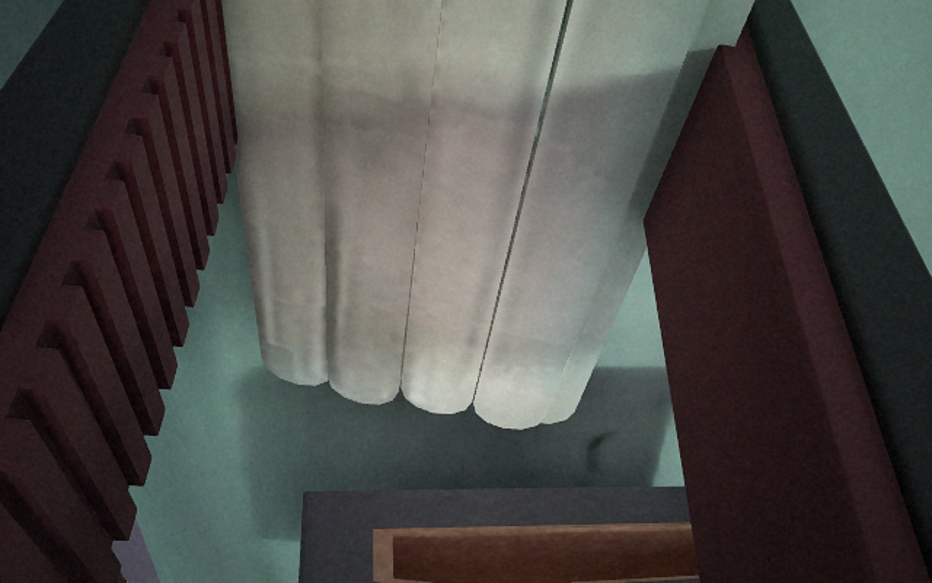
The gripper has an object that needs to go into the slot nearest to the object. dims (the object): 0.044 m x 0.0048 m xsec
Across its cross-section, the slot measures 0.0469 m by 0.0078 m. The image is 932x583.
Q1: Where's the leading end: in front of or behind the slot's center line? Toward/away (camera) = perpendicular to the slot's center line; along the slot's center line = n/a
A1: behind
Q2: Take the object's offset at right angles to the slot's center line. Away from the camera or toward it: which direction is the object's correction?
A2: Toward the camera.
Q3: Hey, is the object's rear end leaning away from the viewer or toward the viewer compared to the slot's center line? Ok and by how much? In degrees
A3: 3 degrees toward
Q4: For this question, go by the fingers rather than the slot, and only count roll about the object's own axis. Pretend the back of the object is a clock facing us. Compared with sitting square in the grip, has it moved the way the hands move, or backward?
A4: It has moved the way the hands move, 8°.
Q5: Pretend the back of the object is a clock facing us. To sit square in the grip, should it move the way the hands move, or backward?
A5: It should move backward, 8°.
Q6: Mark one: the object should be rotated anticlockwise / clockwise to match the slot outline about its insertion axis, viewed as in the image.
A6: anticlockwise
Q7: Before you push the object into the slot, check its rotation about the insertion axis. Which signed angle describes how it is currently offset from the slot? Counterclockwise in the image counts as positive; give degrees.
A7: -13°
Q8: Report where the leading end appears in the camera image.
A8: (414, 399)
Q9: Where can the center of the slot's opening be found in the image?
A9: (564, 554)
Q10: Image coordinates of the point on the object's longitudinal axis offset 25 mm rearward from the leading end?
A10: (429, 290)
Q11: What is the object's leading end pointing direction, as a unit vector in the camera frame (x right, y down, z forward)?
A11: [-0.12, 0.63, 0.77]
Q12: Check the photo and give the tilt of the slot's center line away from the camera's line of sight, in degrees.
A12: 27
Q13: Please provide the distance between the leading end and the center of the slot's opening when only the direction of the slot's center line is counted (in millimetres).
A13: 6
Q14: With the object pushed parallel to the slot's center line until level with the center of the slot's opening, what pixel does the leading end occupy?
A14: (411, 422)
